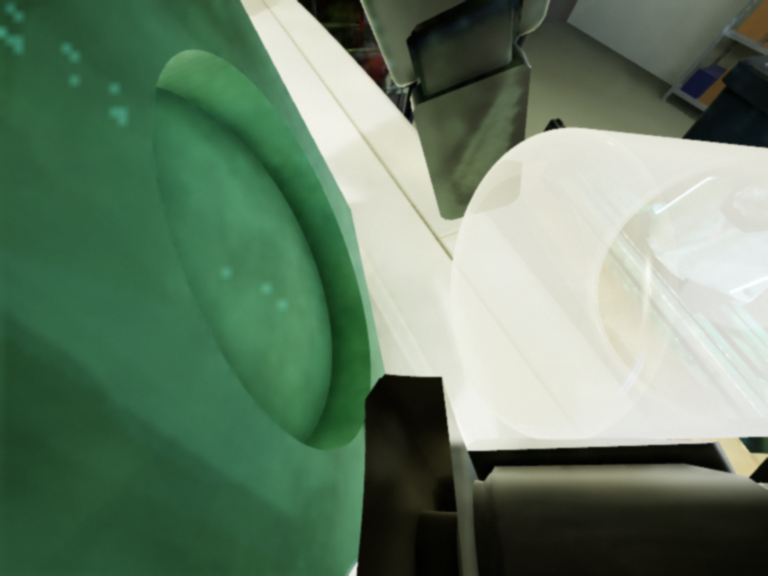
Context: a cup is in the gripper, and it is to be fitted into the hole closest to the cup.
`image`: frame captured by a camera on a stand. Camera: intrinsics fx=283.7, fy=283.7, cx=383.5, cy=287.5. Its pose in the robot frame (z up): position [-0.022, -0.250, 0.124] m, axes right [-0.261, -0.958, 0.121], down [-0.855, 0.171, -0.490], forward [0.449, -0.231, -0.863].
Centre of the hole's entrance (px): (315, 259)
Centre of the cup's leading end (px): (498, 284)
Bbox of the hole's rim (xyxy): [152, 52, 370, 449]
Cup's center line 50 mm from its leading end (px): (684, 291)
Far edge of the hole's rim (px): (352, 264)
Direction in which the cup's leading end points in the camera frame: [-0.99, -0.03, -0.15]
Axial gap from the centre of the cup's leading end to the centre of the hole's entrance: 35 mm
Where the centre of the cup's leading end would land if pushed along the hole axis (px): (350, 327)
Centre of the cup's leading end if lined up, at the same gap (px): (489, 203)
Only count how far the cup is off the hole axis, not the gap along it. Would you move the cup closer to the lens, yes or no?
Yes
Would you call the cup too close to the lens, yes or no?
No
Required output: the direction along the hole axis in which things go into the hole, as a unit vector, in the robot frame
[0.06, 0.93, -0.36]
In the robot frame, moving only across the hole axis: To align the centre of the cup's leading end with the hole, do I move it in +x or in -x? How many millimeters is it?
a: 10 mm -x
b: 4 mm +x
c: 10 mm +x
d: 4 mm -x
c
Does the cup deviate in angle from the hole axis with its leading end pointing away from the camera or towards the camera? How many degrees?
Towards, 16°
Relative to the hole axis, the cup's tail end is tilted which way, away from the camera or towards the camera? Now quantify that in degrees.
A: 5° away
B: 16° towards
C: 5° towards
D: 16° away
D
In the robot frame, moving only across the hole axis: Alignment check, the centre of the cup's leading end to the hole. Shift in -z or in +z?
+z
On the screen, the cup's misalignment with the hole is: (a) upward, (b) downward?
(b) downward
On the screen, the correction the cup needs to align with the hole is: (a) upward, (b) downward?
(a) upward
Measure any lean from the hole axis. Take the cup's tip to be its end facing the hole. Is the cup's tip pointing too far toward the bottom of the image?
No
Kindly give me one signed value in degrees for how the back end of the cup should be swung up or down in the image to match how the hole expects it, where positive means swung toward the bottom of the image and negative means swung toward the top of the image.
-19°
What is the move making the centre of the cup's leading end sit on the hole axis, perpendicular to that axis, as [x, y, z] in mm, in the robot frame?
[9.6, 5.4, 15.4]
